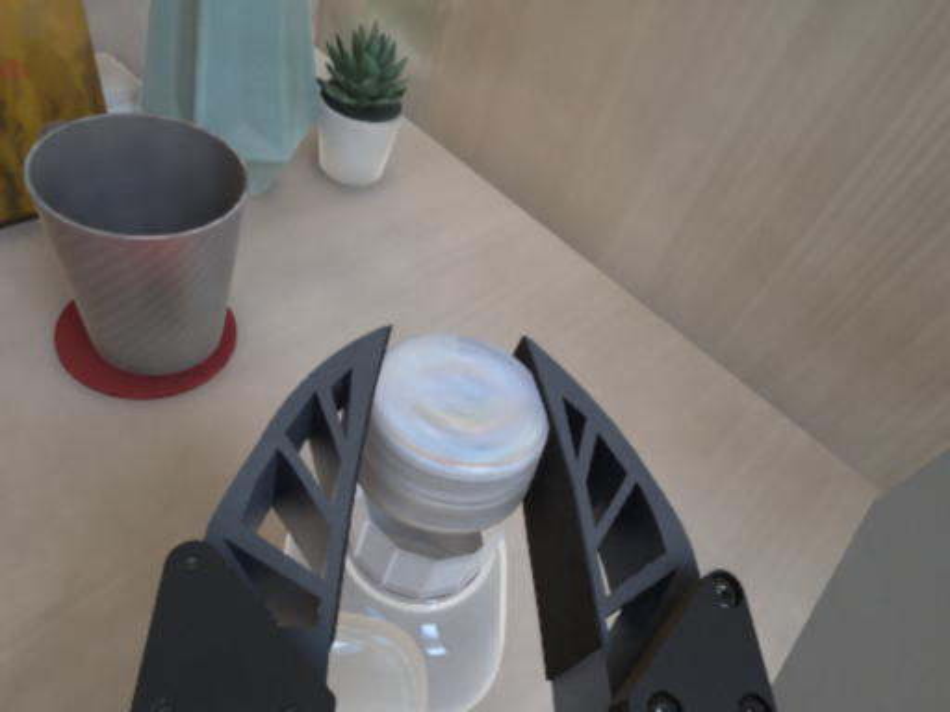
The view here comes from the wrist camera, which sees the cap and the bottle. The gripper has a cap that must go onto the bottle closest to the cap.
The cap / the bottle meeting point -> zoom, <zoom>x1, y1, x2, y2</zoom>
<zoom>270, 370, 560, 660</zoom>
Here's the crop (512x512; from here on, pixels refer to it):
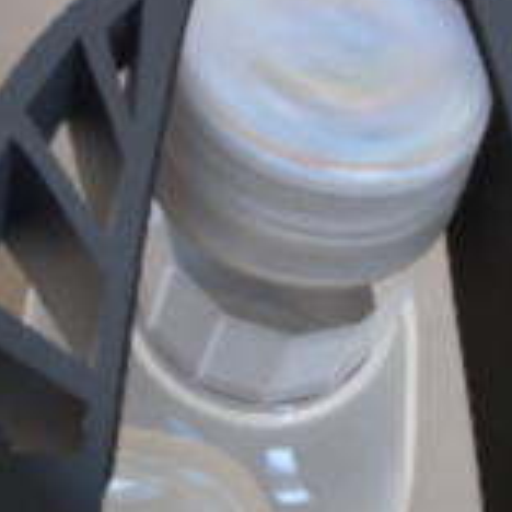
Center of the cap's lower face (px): (299, 150)
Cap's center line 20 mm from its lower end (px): (337, 43)
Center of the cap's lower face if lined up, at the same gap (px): (297, 198)
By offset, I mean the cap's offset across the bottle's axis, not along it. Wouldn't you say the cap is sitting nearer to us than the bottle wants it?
No
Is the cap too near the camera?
No
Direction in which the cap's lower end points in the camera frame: [-0.25, 0.71, 0.65]
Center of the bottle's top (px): (291, 212)
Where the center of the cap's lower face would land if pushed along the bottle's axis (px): (293, 164)
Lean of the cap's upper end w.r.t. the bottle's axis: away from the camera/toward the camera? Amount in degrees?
Away, 5°
